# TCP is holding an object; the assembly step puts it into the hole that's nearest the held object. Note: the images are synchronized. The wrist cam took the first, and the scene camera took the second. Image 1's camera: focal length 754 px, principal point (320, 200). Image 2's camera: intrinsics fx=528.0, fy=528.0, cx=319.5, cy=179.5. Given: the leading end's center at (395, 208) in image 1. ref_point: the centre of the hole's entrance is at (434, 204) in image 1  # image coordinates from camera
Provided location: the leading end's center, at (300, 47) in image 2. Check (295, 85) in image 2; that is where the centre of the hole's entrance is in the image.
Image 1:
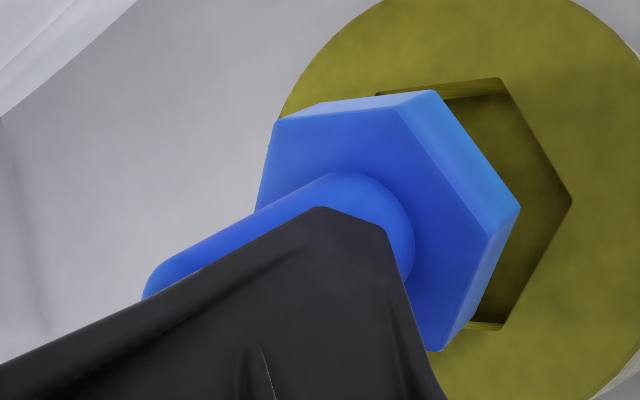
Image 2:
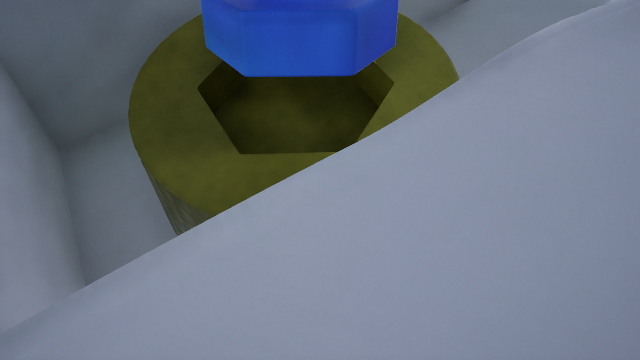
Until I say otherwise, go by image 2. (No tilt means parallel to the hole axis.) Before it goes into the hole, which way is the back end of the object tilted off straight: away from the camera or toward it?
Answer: The back end is tilted 21.7° away from the camera.

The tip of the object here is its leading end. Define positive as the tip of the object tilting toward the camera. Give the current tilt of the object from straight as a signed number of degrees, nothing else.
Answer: 21.7

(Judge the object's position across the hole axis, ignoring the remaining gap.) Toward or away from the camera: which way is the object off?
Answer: Away from the camera

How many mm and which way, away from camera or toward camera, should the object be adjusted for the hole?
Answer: 1.3 mm toward the camera.
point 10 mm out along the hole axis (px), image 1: (409, 201)
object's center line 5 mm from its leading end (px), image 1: (382, 217)
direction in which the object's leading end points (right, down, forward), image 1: [0.55, -0.31, 0.77]
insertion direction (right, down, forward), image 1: [0.58, 0.06, 0.82]
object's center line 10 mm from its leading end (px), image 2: (299, 7)
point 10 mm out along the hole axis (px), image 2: (293, 57)
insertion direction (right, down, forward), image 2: [0.02, 0.59, 0.81]
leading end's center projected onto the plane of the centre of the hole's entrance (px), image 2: (302, 81)
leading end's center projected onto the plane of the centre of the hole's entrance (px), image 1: (424, 211)

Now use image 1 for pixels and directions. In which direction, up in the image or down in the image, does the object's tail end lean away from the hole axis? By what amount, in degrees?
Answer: down, 21.7°

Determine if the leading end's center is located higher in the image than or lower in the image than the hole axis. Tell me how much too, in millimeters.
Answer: lower, 1.6 mm

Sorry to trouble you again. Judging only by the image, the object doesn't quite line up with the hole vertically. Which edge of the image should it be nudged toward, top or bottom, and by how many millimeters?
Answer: Top, 1.6 mm
